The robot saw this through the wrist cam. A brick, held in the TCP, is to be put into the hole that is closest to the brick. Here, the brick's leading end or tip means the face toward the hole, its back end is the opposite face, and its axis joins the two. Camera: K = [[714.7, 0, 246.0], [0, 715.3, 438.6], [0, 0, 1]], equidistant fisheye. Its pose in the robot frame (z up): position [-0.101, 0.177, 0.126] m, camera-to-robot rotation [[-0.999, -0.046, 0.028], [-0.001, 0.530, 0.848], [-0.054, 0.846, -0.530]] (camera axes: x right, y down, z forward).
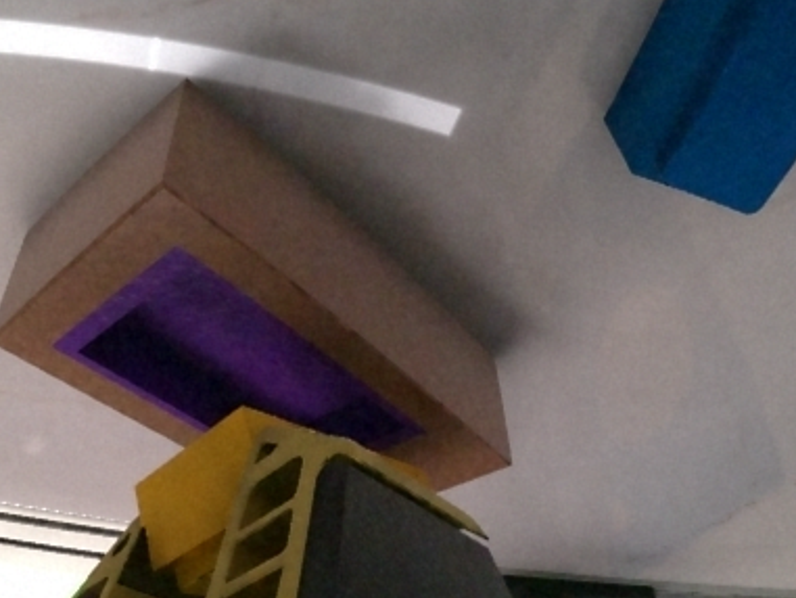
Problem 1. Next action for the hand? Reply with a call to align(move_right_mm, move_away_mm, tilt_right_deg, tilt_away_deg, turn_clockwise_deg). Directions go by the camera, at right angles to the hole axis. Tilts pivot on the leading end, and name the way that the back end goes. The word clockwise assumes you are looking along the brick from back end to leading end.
align(-10.1, -10.5, -16, -3, 0)

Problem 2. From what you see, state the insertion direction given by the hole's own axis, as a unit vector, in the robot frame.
[0.00, 0.00, -1.00]

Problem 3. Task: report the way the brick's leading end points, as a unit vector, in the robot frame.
[0.28, -0.05, -0.96]

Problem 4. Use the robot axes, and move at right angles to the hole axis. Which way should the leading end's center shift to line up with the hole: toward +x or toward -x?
+x

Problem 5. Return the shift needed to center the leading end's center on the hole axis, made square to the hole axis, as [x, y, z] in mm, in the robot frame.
[10.2, -10.4, 0.0]
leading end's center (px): [293, 477]
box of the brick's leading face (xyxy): [133, 404, 424, 525]
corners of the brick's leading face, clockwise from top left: [133, 485], [242, 404], [424, 469], [326, 525]
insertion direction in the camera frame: [0.05, -0.85, 0.53]
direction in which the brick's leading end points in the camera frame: [-0.22, -0.85, 0.48]
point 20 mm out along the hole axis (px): [245, 470]
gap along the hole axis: 15.3 mm
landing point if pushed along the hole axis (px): [294, 419]
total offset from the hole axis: 14.5 mm
